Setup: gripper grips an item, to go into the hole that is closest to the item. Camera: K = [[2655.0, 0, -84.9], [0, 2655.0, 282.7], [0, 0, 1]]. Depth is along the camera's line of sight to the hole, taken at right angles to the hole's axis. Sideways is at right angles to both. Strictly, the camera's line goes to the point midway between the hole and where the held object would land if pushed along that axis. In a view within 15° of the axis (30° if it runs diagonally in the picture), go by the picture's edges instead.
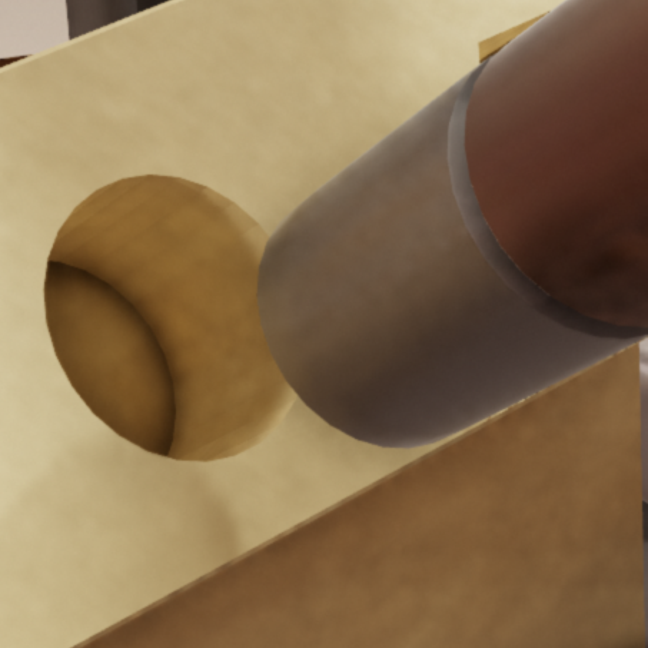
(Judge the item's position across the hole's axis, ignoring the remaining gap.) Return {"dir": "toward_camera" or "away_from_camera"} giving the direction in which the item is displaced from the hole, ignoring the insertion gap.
{"dir": "away_from_camera"}
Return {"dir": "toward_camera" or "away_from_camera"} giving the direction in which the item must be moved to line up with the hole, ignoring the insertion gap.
{"dir": "toward_camera"}
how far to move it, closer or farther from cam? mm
closer, 6.4 mm
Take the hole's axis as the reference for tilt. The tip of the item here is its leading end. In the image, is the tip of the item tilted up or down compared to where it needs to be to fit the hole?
down
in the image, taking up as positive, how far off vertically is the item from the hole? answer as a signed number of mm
-9.9 mm
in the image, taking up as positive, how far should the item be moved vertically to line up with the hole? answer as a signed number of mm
+9.9 mm
